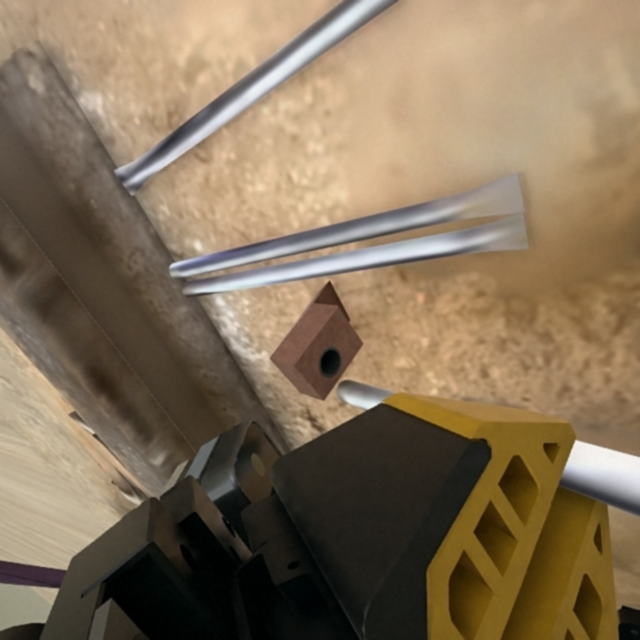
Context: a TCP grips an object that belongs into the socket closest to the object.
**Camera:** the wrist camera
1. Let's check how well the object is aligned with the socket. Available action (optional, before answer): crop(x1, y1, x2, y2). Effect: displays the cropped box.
crop(290, 340, 420, 470)
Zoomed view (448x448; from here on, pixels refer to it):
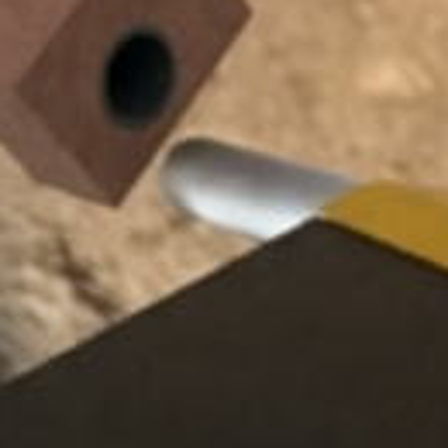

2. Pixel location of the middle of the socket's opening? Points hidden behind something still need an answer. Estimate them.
(139,77)

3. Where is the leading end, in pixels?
(195,176)

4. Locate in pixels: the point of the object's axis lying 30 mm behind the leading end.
(295,208)

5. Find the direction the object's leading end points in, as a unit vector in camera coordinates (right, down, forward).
[-0.36, 0.01, 0.93]

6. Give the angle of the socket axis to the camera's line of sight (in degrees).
44°

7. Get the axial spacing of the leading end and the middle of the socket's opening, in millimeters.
14 mm

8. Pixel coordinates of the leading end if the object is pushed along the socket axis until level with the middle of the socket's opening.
(131,156)

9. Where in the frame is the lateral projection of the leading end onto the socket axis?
(204,94)

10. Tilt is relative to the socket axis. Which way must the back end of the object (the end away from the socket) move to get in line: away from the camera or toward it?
Away from the camera

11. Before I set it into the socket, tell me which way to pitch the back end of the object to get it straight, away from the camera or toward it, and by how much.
Away from the camera by 21°

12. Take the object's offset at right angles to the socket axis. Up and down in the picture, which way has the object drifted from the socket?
Down

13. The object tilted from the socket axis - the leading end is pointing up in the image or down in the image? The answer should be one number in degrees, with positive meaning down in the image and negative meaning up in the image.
0
